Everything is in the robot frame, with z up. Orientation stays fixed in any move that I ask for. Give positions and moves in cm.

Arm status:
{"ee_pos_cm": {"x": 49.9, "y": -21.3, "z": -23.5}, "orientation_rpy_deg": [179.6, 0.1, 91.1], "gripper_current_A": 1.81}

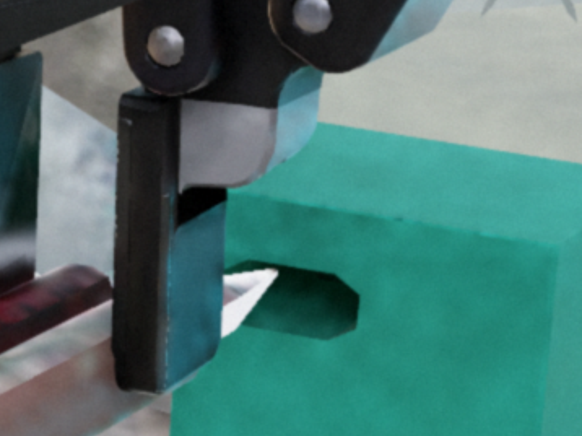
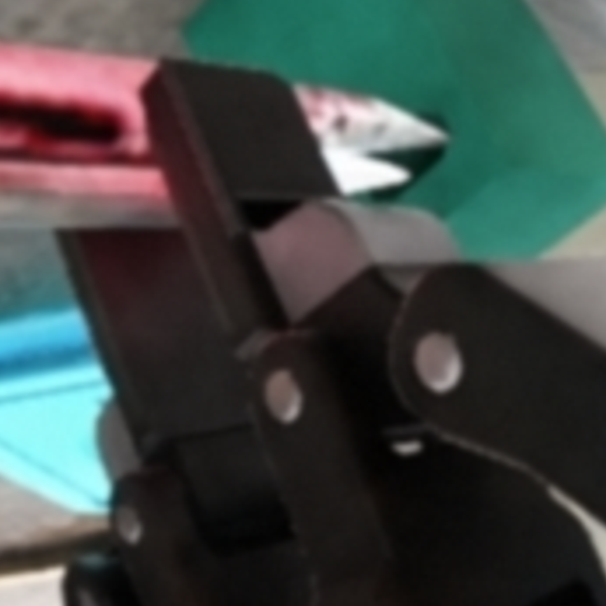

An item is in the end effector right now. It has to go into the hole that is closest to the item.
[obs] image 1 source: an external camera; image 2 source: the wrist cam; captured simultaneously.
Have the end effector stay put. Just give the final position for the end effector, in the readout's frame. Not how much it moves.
{"x": 49.9, "y": -21.3, "z": -23.5}
